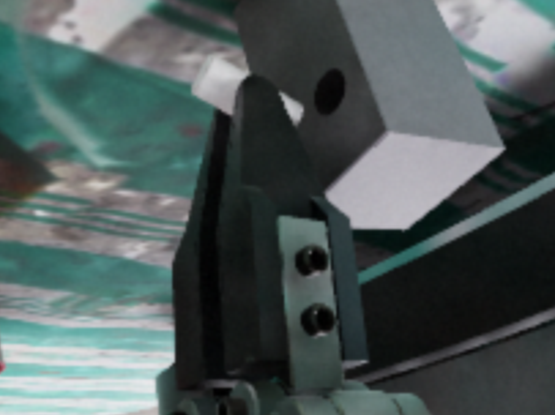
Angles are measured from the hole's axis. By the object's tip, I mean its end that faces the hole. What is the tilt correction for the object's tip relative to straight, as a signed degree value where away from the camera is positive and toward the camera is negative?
+17°

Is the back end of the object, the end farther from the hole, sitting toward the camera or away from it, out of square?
Away from it

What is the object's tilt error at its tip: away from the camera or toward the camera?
The tip is off by 17° toward the camera.

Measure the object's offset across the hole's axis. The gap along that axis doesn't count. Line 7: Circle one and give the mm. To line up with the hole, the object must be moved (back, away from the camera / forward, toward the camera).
Back, away from the camera, 2.6 mm

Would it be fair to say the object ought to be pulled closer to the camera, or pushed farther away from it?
pushed

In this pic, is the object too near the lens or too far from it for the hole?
Too near

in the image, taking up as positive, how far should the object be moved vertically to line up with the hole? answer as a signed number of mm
+8.1 mm

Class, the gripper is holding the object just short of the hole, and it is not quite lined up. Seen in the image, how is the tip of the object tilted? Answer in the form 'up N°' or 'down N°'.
down 18°

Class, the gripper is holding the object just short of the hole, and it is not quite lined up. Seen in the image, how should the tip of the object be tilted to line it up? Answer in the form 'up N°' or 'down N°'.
up 18°
